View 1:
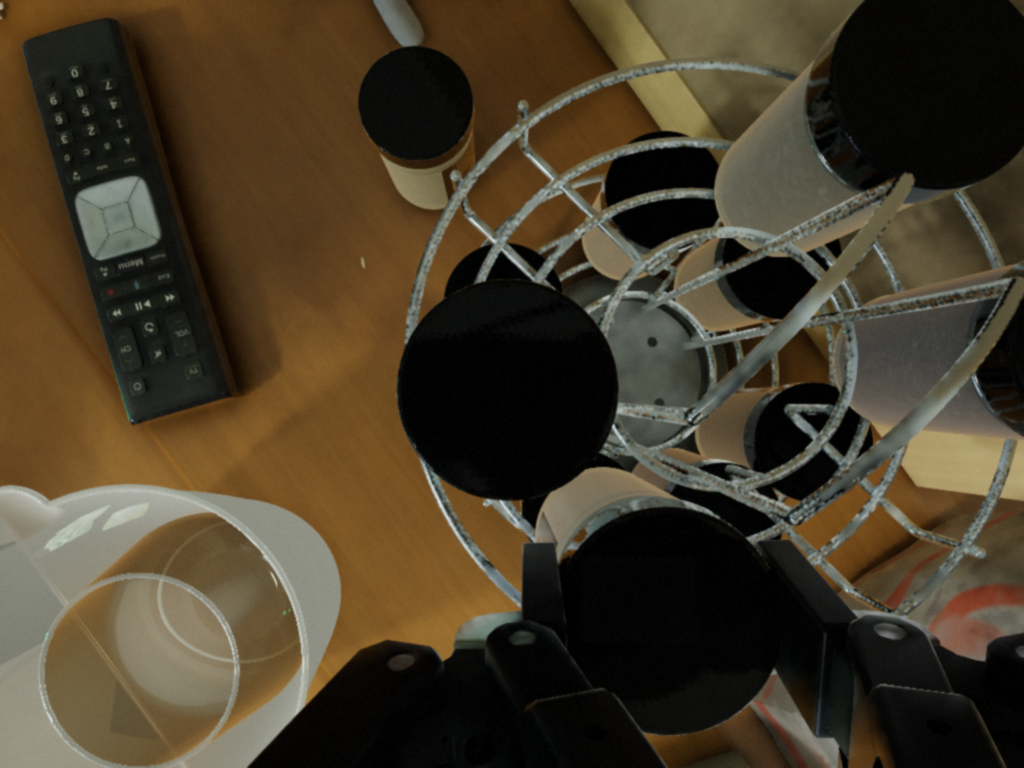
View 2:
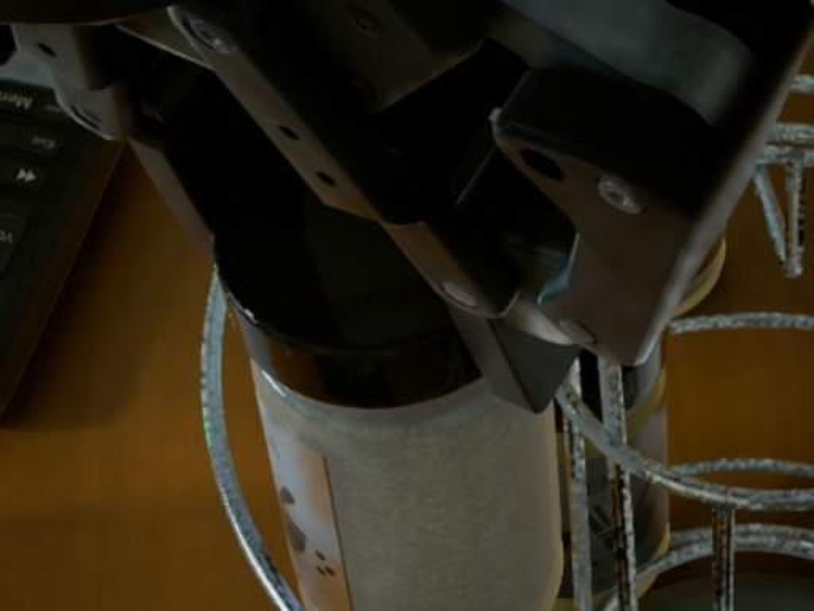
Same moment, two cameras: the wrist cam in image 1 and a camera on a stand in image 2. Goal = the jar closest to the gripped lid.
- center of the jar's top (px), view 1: (648, 591)
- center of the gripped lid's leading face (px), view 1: (657, 603)
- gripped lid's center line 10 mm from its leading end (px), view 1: (665, 618)
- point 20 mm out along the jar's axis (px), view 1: (669, 618)
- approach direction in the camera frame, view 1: [-0.02, 0.01, 1.00]
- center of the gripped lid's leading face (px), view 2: (389, 274)
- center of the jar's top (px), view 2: (394, 306)
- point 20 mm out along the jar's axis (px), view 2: (381, 219)
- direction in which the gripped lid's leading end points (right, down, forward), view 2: [0.14, 0.59, 0.79]
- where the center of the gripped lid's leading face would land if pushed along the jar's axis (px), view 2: (394, 309)
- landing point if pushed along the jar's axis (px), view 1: (649, 593)
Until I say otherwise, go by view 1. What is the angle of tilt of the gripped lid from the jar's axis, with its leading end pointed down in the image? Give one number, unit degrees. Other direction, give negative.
-1
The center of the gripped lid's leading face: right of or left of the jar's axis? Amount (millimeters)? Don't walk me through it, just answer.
0 mm
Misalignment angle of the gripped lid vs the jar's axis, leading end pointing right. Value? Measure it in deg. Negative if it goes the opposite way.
3
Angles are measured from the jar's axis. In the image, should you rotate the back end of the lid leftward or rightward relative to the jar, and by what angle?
Rightward, 3°
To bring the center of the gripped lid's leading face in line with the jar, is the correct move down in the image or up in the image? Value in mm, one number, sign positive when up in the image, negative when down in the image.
0
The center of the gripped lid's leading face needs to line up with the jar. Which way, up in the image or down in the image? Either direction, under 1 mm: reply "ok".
ok
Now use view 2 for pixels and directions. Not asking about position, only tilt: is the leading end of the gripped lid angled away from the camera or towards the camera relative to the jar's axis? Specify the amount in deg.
towards, 2°
